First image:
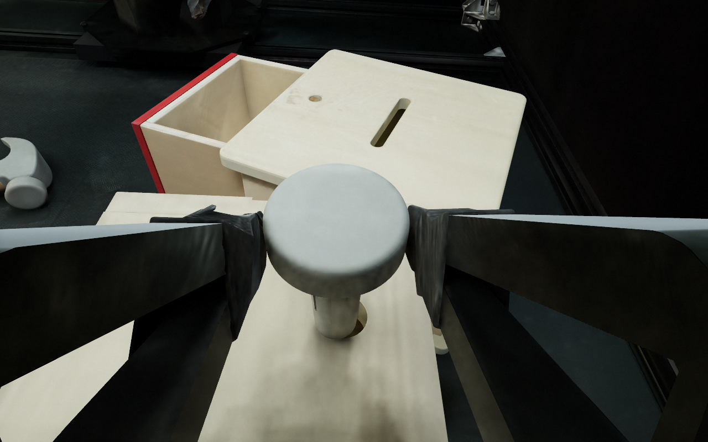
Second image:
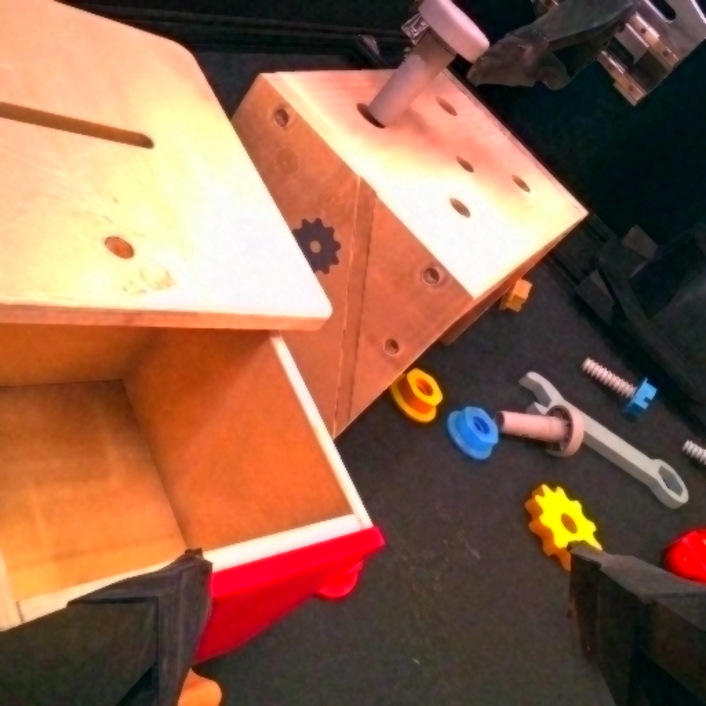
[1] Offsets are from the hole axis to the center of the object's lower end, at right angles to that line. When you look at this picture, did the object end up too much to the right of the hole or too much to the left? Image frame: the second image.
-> right
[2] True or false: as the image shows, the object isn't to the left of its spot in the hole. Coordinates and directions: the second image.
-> True
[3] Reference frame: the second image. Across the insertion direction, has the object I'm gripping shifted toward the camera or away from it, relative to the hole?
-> It has shifted away from the camera.
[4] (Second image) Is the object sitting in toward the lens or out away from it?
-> out
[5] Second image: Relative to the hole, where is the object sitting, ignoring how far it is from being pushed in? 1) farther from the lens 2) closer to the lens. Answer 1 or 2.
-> 1
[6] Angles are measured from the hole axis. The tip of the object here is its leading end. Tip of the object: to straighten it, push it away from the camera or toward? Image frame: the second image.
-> Away
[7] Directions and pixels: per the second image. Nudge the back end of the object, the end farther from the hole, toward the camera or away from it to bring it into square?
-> Toward the camera
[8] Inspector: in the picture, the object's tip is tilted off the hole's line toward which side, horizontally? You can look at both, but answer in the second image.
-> Left
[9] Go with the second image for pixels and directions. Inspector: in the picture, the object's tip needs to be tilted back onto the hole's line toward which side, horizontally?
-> Right
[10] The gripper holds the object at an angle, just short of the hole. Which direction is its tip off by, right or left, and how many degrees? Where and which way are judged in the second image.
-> Left, 3 degrees
